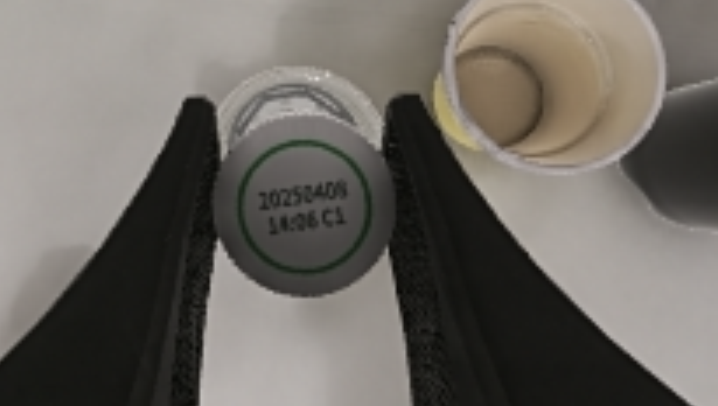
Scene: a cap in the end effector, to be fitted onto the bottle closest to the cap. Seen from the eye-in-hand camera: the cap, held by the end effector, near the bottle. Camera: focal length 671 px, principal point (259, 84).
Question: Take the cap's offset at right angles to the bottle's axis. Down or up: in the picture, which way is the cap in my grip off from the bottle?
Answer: down

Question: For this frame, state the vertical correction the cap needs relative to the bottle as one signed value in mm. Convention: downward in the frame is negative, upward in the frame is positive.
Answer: +10.0 mm

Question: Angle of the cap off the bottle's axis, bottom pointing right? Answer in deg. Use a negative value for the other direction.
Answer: -2

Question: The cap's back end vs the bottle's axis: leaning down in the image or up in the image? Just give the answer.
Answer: Down

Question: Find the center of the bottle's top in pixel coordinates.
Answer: (292, 145)

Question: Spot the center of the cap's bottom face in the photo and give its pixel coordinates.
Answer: (301, 193)

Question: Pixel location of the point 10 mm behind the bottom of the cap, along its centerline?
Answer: (303, 202)

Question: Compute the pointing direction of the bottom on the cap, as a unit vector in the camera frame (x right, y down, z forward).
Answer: [0.03, 0.00, 1.00]

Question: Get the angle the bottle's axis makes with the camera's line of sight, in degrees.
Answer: 4

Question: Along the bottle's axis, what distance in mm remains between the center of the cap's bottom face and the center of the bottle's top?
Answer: Can't tell exactly when looking along the axis: roughly 7 to 23 mm. A side view would help.

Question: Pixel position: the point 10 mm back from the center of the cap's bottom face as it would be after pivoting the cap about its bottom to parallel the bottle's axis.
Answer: (301, 193)

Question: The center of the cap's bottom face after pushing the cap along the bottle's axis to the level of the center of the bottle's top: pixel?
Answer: (301, 192)

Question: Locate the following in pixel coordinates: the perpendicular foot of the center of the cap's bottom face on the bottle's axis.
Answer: (291, 139)
